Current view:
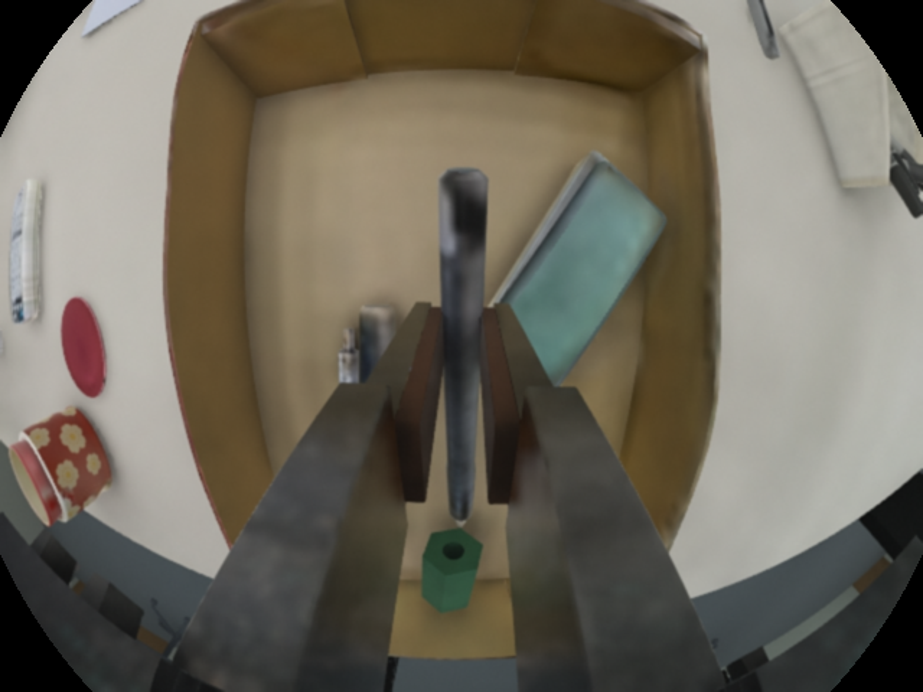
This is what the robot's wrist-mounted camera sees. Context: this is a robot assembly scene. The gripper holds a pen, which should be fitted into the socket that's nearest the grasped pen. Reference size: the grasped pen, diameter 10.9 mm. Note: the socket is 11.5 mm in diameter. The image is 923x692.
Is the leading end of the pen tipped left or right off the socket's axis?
Right
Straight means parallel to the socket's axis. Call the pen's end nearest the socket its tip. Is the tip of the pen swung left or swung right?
It's swung right.
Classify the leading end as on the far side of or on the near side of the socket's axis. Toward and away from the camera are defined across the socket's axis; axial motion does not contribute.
Far side
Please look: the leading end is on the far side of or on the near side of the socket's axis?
Far side
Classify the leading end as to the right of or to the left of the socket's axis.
Right
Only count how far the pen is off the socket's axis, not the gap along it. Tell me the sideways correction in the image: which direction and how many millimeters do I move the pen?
Left, 1.9 mm
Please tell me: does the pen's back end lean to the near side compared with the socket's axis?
Yes
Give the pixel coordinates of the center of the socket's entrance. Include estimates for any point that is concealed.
(453, 550)
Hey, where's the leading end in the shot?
(460, 526)
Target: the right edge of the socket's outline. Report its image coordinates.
(464, 552)
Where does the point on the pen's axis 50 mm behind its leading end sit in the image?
(460, 479)
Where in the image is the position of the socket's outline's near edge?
(452, 559)
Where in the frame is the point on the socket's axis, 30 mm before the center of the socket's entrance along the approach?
(457, 518)
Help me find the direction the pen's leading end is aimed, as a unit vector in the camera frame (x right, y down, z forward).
[0.00, 0.78, 0.62]
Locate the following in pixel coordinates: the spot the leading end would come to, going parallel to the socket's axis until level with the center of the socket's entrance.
(457, 545)
